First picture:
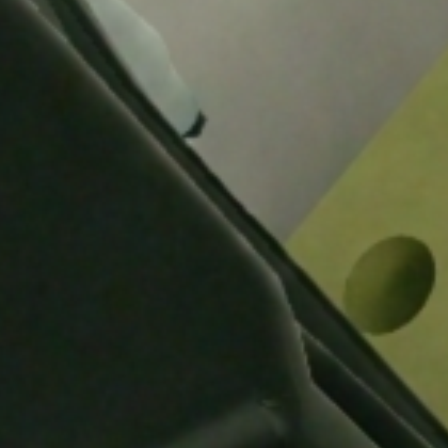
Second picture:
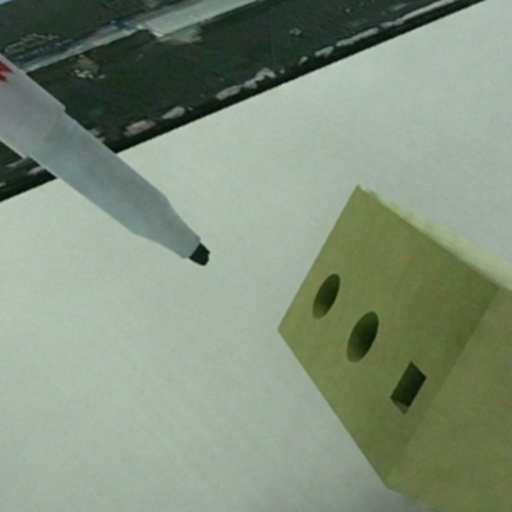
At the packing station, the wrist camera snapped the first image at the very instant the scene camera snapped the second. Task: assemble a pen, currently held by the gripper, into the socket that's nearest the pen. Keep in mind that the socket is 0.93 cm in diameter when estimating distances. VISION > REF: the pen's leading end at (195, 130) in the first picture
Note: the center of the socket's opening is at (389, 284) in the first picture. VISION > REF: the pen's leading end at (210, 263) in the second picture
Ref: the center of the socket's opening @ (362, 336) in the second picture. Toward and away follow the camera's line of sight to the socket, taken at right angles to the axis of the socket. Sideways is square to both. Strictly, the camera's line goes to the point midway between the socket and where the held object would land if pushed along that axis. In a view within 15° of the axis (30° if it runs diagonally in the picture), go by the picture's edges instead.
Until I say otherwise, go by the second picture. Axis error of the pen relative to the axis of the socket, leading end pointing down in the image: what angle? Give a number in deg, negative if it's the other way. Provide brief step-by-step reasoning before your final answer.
Leading end at (210, 263)
30 mm back along its center line: (62, 146)
If it were straight, that would be at (39, 182)
The difference has a component of 42.2 px up in the image
At about 6.57 px/mm, that's 42.2 / 6.57 = 6.4 mm
Its back end leans asin(6.4 / 30) = 12° that way, so its leading end points down in the image
Final answer: 12
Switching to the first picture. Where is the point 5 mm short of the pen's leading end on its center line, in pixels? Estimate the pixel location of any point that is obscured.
(166, 107)
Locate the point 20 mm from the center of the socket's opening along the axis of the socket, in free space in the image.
(255, 186)
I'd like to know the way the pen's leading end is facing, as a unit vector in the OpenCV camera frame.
[0.30, 0.35, 0.89]
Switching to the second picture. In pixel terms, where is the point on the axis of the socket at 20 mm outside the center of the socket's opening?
(259, 288)
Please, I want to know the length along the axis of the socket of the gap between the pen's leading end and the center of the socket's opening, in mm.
29.2 mm
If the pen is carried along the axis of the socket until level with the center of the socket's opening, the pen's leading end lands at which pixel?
(361, 334)
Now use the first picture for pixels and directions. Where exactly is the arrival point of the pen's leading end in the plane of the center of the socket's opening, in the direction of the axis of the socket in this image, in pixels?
(395, 279)
